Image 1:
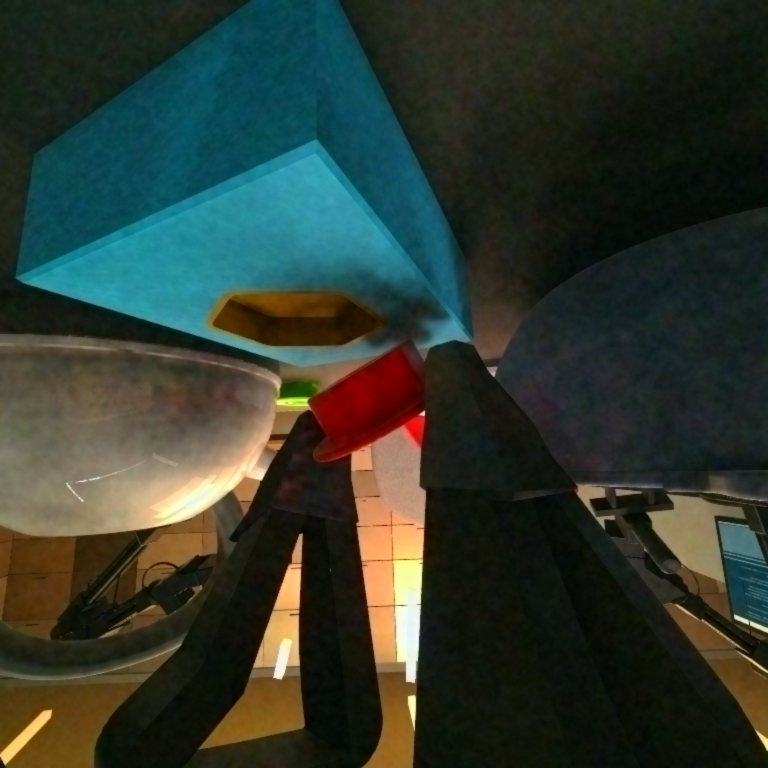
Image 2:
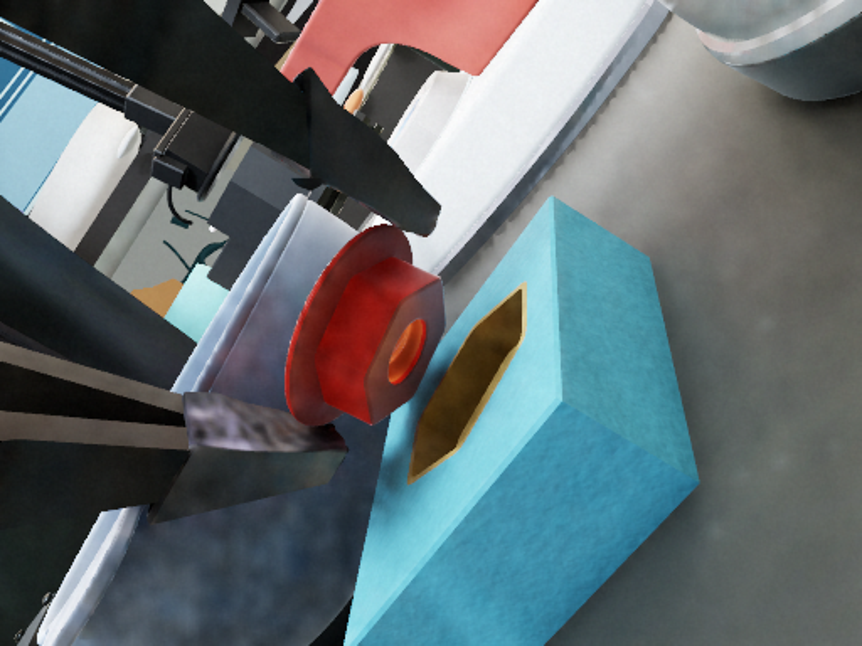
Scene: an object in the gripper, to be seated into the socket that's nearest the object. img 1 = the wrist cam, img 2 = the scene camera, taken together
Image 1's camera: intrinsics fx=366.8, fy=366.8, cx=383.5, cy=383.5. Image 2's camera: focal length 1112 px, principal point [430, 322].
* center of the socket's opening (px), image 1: [298, 325]
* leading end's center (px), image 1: [359, 368]
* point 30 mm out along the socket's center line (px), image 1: [298, 476]
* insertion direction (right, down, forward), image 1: [-0.04, -0.98, 0.18]
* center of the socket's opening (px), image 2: [466, 382]
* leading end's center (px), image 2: [408, 352]
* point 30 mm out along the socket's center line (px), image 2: [299, 283]
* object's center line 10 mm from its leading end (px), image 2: [358, 329]
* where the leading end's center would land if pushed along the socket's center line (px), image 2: [447, 375]
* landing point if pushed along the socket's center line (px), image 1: [358, 335]
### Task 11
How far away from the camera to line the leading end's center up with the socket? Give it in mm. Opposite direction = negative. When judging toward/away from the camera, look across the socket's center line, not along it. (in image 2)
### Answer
-14.1
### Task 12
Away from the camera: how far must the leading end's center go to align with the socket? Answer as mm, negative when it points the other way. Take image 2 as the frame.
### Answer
-14.1
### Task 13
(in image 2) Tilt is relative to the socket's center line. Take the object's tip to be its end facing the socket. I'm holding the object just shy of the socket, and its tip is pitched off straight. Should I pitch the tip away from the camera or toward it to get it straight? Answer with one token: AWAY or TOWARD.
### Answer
AWAY
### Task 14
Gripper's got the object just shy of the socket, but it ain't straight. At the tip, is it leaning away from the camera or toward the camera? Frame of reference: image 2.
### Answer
Toward
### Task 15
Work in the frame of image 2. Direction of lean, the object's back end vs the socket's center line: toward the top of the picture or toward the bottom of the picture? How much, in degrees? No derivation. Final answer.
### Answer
5° down
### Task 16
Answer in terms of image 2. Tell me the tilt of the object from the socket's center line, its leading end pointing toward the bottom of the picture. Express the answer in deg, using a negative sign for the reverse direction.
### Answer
-5
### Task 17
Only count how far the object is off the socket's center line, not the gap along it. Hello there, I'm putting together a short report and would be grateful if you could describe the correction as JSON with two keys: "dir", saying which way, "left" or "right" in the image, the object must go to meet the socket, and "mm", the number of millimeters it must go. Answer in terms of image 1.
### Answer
{"dir": "left", "mm": 12.6}
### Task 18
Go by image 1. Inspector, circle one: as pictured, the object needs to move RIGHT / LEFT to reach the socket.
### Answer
Left
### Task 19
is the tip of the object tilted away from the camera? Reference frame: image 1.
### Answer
no
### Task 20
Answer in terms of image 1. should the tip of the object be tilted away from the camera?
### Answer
yes
